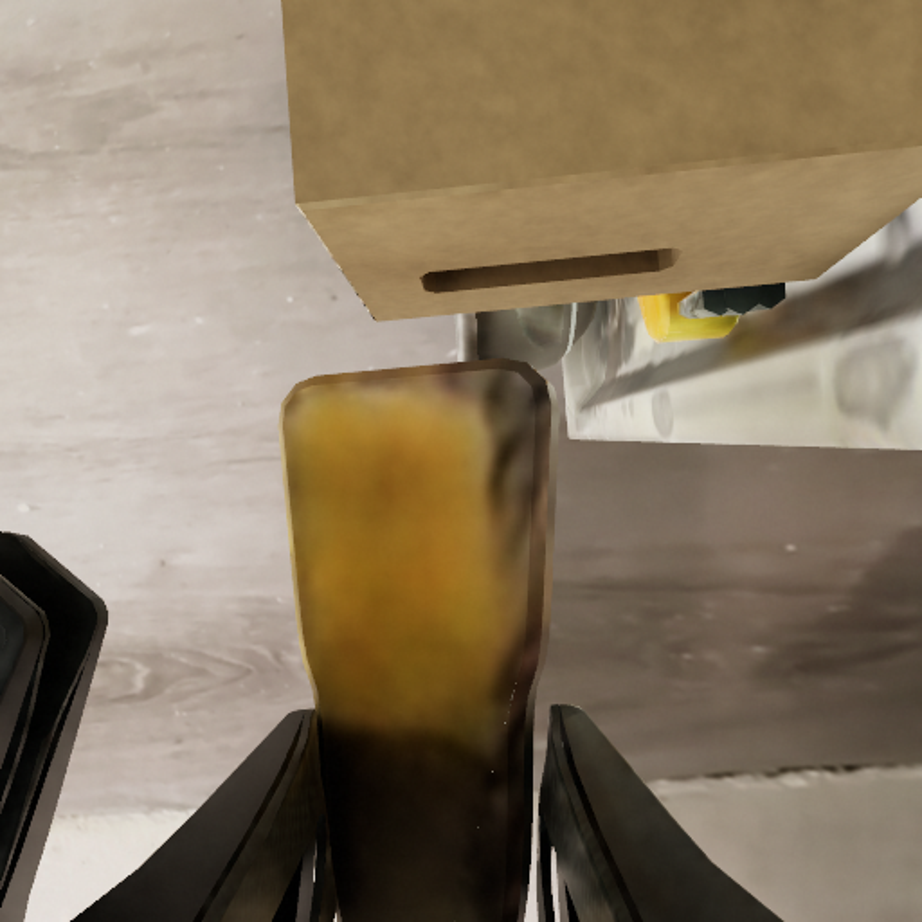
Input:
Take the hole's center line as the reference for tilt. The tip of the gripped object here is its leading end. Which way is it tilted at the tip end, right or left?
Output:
right
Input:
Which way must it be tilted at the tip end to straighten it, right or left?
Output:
left
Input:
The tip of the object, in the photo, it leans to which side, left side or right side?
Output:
right
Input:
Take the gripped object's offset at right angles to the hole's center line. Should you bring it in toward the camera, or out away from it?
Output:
Out away from it
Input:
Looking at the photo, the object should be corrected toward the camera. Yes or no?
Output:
No
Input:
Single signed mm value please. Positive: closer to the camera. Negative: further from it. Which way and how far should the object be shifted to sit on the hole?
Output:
-19
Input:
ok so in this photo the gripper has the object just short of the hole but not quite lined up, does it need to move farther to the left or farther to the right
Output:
farther to the right
